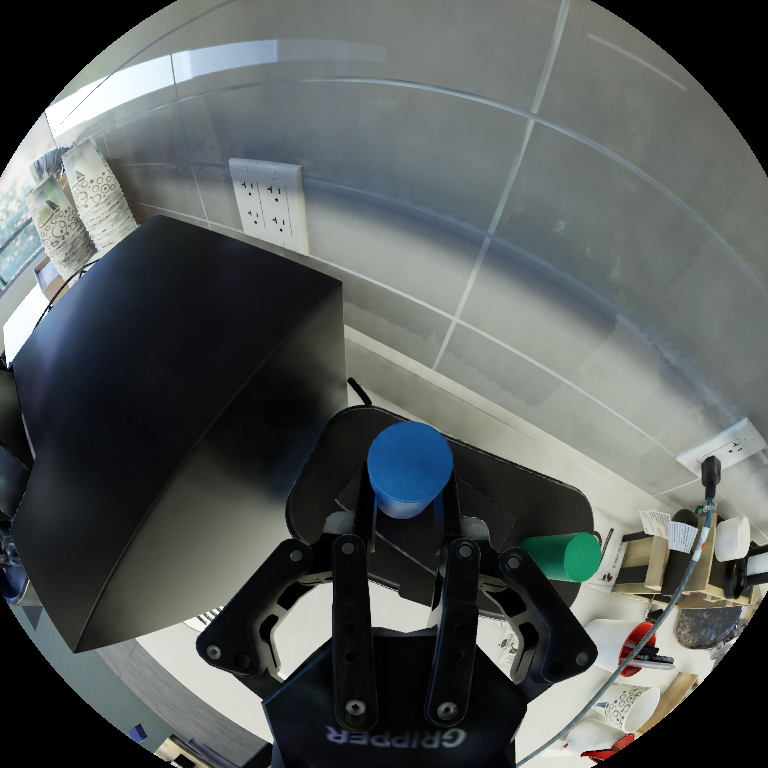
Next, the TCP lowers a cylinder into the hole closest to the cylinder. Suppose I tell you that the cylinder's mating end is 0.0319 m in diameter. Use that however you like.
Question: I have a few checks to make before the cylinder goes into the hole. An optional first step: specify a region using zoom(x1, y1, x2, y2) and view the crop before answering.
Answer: zoom(340, 440, 470, 570)
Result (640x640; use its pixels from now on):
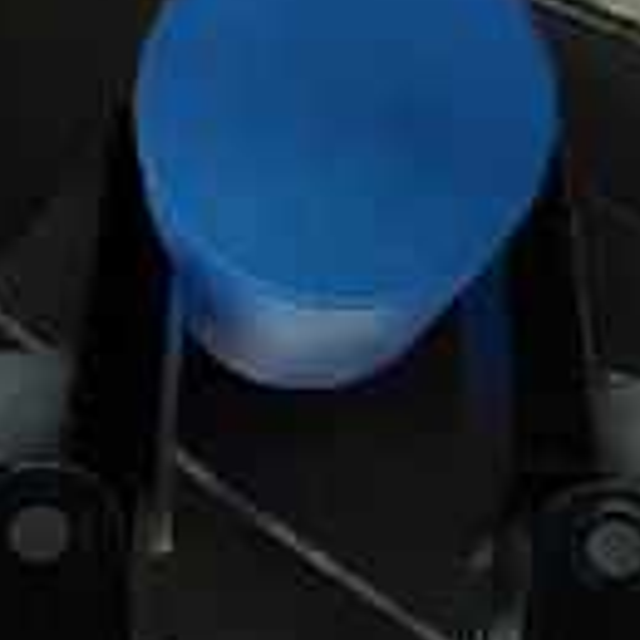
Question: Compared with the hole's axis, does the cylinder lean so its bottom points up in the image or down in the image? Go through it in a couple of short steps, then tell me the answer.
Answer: Bottom at x=307, y=252
50 mm back along its center line: x=338, y=143
If it were straight, that would be at x=393, y=160
The difference has a component of 18.2 px up in the image
At about 12.19 px/mm, that's 18.2 / 12.19 = 1.5 mm
Its top leans asin(1.5 / 50) = 2° that way, so its bottom points down in the image
Answer: down
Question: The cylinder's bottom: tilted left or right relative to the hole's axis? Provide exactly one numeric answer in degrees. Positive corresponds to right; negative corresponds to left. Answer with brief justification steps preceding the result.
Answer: Bottom at x=307, y=252
50 mm back along its center line: x=338, y=143
If it were straight, that would be at x=393, y=160
The difference has a component of 53.8 px left
At about 12.43 px/mm, that's 53.8 / 12.43 = 4.3 mm
Its top leans asin(4.3 / 50) = 5° that way, so its bottom points right
Answer: 5
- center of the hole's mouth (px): x=279, y=255
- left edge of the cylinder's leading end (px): x=165, y=253
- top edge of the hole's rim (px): x=277, y=116
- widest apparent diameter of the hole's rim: 286 px
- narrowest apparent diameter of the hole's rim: 276 px
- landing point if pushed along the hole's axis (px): x=299, y=260
